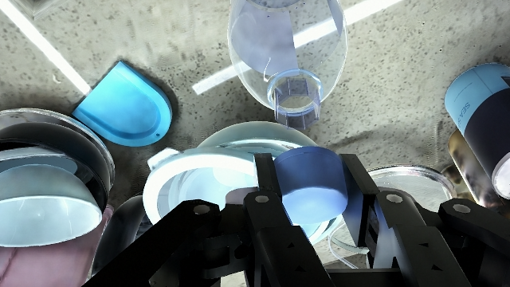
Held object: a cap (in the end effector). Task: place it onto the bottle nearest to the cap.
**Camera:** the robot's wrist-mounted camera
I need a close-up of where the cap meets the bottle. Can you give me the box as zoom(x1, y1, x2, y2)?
zoom(160, 0, 400, 240)
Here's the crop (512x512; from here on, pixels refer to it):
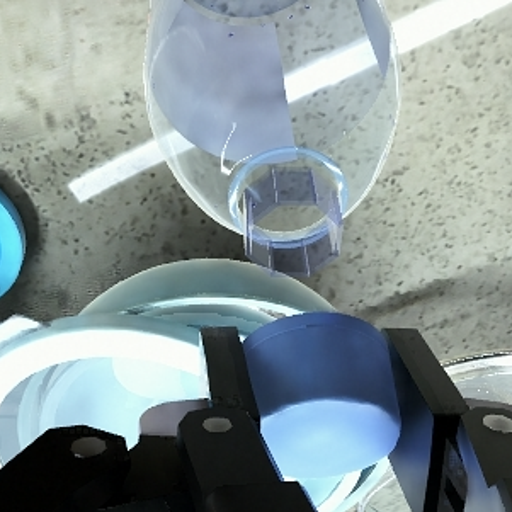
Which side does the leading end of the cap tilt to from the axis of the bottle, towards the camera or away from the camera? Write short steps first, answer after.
If it were straight, the cap would be seen about 45° from end-on
It's seen about 55° from end-on
Its tail end leans 55 - 45 = 10° away from the camera, so its leading end points towards the camera
Answer: Towards
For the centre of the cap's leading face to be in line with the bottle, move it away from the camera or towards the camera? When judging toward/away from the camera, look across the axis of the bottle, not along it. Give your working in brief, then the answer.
Leading end at [310, 359], bottle at [293, 240]
Gap along the axis ≈ 47.7 mm
Pushed straight on, it lands at [290, 218]
Its miss has a component of 22.5 px towards the camera
Scale that way ≈ 3.38 px/mm
Offset = 22.5 / 3.38 = 6.7 mm
Answer: Away
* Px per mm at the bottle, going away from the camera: 3.3
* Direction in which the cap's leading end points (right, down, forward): [-0.02, -0.77, 0.63]
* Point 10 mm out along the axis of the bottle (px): [297, 265]
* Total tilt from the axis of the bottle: 10°
